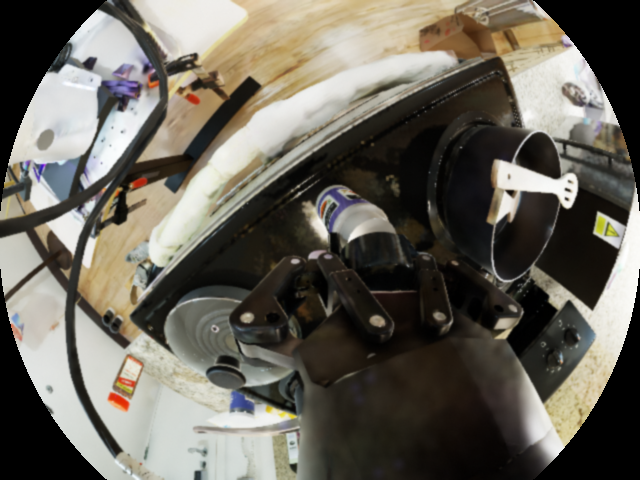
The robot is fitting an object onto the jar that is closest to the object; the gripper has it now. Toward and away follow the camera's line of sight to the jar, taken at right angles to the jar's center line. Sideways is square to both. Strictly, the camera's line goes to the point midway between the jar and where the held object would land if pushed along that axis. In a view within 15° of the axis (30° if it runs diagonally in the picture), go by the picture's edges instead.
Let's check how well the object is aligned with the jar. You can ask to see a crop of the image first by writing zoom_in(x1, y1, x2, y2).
zoom_in(290, 190, 430, 330)
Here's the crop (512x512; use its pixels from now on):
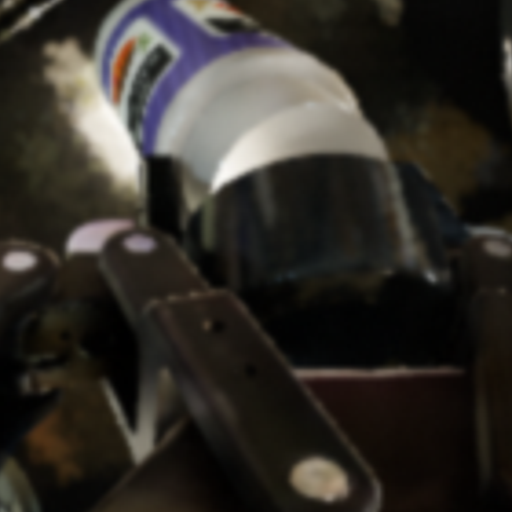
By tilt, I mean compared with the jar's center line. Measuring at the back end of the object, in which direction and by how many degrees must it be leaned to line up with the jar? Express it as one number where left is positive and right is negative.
-24.7°
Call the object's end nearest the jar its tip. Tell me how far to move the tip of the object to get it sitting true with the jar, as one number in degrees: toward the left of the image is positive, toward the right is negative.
24.7°
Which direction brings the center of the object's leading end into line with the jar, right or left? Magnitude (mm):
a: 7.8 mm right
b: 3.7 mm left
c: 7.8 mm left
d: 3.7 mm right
d
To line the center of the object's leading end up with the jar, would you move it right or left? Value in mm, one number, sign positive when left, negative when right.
-3.7
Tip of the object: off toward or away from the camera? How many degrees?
Toward, 13.1°
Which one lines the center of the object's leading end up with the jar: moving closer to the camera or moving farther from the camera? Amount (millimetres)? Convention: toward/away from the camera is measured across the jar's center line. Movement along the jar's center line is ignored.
farther, 3.5 mm
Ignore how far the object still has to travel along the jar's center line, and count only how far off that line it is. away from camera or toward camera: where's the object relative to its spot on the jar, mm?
toward camera, 3.5 mm
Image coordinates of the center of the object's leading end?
(309, 238)
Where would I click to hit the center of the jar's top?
(302, 199)
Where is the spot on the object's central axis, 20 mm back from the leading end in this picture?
(325, 339)
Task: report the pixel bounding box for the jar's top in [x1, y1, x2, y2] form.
[207, 103, 391, 286]
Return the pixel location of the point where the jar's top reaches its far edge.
(353, 258)
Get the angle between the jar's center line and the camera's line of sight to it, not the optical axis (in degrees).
34.5°
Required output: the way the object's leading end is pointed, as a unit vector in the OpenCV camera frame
[0.01, -0.76, 0.65]
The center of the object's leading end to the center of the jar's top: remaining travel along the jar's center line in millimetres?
15.5 mm
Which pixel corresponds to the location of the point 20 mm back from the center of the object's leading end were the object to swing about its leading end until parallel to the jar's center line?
(359, 298)
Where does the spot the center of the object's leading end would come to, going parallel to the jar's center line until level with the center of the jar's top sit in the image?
(278, 201)
